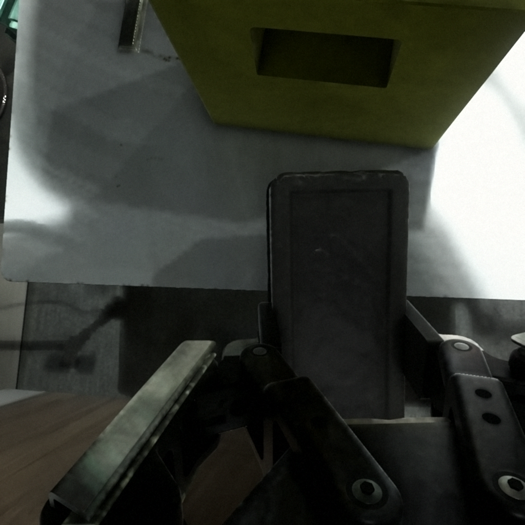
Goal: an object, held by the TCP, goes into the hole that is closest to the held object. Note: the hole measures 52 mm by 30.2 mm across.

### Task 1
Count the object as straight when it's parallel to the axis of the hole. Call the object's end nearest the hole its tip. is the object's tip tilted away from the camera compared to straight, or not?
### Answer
no

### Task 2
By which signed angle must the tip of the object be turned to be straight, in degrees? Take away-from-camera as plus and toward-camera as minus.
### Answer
+13°

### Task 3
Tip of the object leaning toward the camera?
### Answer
Yes

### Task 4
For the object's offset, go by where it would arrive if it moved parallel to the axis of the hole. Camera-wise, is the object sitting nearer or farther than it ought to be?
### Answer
farther

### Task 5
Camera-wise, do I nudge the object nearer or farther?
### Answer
nearer

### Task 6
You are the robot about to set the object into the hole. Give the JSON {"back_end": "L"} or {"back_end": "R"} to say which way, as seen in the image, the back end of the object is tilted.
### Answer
{"back_end": "R"}

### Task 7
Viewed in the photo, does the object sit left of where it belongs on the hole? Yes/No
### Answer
No

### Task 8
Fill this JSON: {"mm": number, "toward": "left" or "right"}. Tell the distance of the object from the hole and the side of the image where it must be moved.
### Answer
{"mm": 10.5, "toward": "left"}
